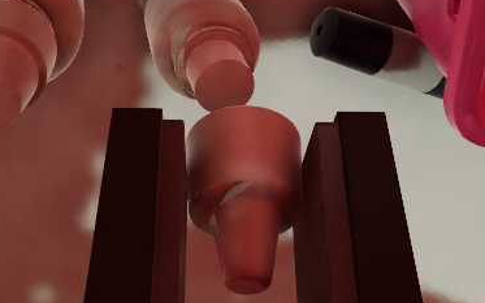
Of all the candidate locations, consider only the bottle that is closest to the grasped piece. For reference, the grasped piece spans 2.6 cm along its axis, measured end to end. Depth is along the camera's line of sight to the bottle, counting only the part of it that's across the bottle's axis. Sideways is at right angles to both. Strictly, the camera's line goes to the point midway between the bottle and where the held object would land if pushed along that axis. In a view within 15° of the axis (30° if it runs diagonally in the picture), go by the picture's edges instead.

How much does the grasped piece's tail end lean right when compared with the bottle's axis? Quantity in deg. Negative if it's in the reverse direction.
-17

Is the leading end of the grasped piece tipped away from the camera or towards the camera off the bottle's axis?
Towards

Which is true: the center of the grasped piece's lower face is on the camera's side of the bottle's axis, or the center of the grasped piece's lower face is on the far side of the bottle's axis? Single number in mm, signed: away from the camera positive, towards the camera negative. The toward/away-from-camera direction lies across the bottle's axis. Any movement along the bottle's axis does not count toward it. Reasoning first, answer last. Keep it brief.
Leading end at (243, 142), bottle at (225, 87)
Gap along the axis ≈ 28.5 mm
Pushed straight on, it lands at (211, 71)
Its miss has a component of 20.9 px towards the camera
Scale that way ≈ 4.3 px/mm
Offset = 20.9 / 4.3 = 4.9 mm
Answer: -4.9
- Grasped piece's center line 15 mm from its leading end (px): (245, 219)
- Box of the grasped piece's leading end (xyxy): [185, 102, 300, 176]
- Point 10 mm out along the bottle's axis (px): (235, 110)
